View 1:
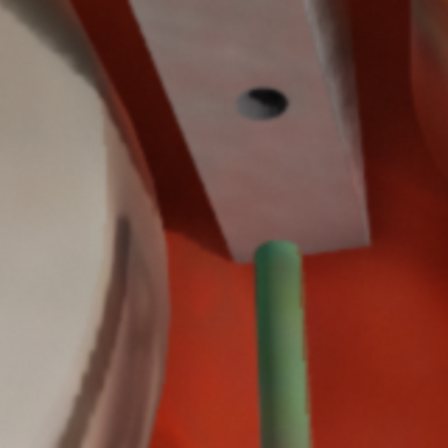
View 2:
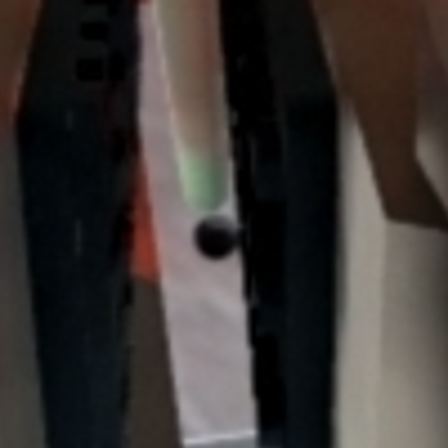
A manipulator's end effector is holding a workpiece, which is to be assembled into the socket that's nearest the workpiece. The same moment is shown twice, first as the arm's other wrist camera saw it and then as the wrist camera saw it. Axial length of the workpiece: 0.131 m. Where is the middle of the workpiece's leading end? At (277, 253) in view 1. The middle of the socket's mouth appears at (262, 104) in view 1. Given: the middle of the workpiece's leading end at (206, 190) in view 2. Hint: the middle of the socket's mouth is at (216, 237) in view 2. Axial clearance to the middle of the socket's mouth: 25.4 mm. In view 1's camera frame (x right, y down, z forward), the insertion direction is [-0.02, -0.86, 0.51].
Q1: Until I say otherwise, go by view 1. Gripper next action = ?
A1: Tilt the workpiece's rear end 4° away from the viewer, pivoting on its leading end. Move the workpiece 1.0 mm to the left. Then guide it straight in.
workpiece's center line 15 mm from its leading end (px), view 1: (281, 343)
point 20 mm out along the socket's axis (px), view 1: (268, 219)
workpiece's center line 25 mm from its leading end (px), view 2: (201, 148)
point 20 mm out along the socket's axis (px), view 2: (213, 203)
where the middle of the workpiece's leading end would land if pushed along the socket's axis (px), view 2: (210, 235)
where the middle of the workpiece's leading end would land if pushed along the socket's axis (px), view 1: (268, 105)
